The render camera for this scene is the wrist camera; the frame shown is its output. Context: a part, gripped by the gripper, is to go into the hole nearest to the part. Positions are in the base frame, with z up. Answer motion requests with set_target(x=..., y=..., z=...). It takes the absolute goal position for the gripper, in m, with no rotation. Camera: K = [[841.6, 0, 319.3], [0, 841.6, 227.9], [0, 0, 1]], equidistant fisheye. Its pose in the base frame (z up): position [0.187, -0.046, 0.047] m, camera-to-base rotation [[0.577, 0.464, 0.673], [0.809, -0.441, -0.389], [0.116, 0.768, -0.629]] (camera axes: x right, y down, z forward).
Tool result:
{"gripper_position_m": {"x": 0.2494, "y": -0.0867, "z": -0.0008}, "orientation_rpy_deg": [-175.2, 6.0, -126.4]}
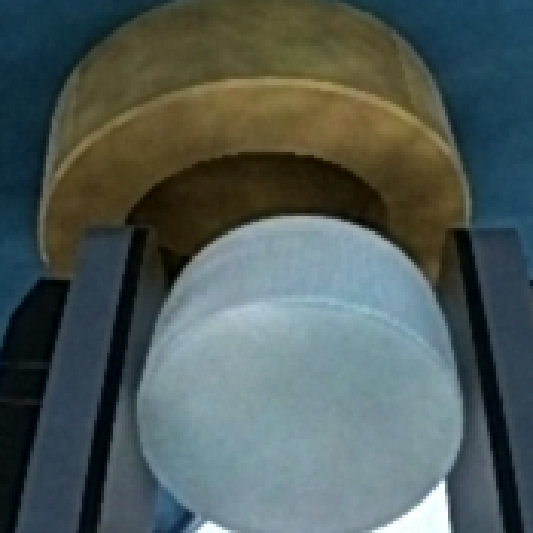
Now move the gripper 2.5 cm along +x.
set_target(x=0.2744, y=-0.0867, z=-0.0008)

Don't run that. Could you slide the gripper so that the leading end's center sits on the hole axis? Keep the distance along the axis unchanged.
set_target(x=0.2470, y=-0.0898, z=-0.0008)
